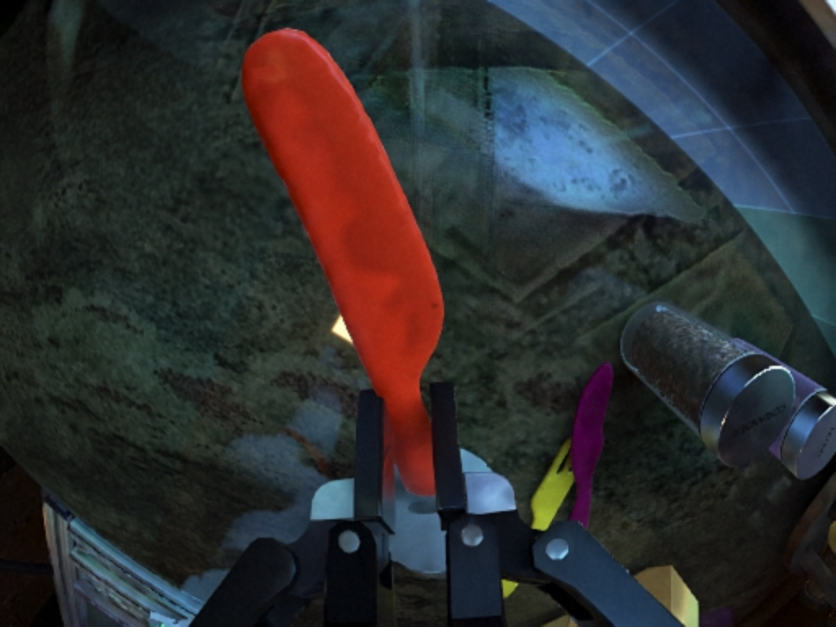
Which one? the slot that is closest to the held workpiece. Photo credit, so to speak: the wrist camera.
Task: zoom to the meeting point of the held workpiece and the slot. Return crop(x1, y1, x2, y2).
crop(340, 410, 510, 580)
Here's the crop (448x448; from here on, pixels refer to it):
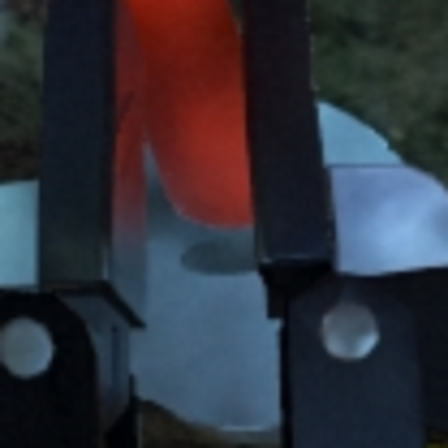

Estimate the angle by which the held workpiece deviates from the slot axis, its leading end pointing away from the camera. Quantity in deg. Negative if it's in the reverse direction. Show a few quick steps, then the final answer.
Leading end at (240, 222)
50 mm back along its center line: (202, 100)
If it were straight, that would be at (198, 116)
The difference has a component of 13.3 px further from the camera
At about 6.94 px/mm, that's 13.3 / 6.94 = 1.9 mm
Its rear end leans asin(1.9 / 50) = 2° that way, so its leading end points nearer to the camera
So: -2

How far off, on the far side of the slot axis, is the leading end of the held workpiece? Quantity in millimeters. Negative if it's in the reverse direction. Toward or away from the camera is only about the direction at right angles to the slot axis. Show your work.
Leading end at (240, 222), slot at (248, 252)
Gap along the axis ≈ 4.2 mm
Pushed straight in, it lands at (243, 228)
Its miss has a component of 24.3 px further from the camera
Scale that way ≈ 5.38 px/mm
Offset = 24.3 / 5.38 = 4.5 mm
So: +4.5

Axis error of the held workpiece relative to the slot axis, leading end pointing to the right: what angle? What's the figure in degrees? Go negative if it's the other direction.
-1
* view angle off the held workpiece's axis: 20 deg
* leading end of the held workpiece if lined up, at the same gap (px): (246, 246)
